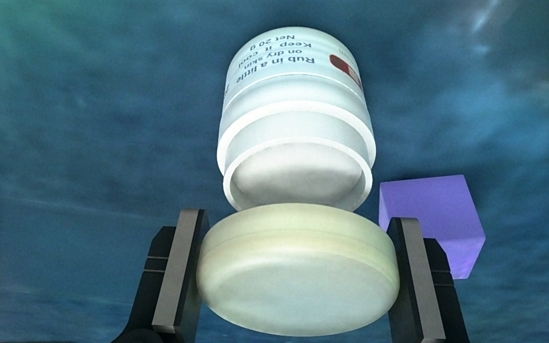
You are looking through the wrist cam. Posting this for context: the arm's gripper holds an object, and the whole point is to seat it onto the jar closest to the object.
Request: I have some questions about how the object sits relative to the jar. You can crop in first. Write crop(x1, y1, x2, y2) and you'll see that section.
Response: crop(160, 33, 470, 343)
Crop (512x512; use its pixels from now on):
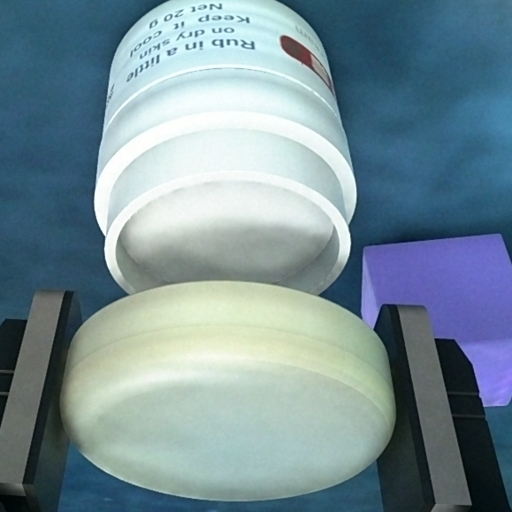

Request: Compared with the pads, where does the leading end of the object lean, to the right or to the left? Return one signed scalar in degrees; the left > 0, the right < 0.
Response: 0

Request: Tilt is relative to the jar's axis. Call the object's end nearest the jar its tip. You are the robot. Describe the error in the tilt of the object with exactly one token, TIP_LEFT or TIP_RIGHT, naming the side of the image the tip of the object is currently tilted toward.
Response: TIP_RIGHT

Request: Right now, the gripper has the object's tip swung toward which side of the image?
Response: Right

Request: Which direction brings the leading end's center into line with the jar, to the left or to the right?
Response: Right

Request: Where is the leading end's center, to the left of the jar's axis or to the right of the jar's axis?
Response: Left

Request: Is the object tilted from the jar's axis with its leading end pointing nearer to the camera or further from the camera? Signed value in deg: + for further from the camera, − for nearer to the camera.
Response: +1

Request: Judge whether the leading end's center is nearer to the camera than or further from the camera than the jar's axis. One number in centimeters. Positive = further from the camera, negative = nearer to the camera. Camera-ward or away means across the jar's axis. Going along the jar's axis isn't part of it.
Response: +0.94

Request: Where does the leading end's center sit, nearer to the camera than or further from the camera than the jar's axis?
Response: Further

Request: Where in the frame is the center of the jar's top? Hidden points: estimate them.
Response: [227, 256]

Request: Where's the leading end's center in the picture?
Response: [226, 371]

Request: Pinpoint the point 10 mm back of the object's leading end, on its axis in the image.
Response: [225, 425]

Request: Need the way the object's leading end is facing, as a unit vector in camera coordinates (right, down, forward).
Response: [0.05, -0.76, 0.64]

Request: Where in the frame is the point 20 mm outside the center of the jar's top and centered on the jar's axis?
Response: [231, 354]

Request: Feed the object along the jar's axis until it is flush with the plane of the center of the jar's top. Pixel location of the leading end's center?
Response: [222, 286]

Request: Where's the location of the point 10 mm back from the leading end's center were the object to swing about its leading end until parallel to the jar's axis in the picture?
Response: [228, 425]
